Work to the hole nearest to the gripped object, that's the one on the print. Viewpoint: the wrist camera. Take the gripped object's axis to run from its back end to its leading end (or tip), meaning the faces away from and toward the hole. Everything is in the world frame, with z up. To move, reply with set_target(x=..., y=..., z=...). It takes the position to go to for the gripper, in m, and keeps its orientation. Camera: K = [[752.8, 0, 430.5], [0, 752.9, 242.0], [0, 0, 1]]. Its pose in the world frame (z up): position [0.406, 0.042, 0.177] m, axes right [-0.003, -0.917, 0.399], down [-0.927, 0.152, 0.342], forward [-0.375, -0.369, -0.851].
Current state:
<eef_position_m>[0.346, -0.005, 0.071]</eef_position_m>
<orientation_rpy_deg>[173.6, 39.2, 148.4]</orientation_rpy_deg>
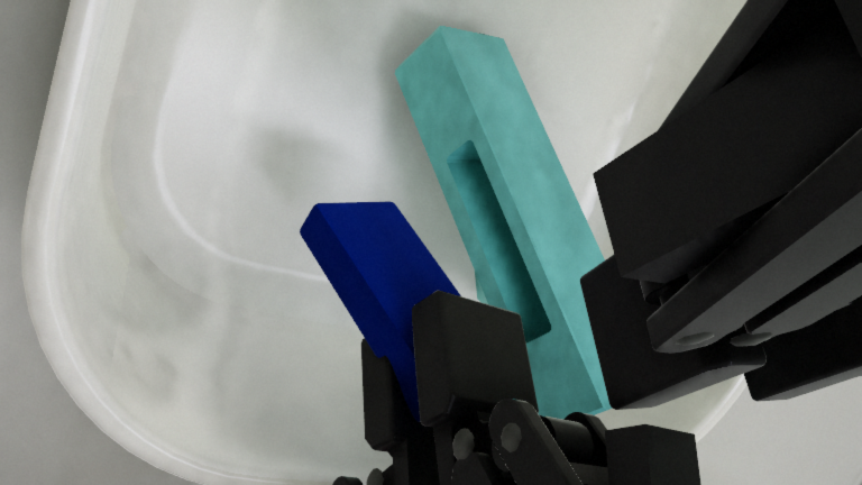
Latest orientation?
[173.6, 39.2, 148.4]

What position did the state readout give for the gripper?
[0.346, -0.005, 0.071]
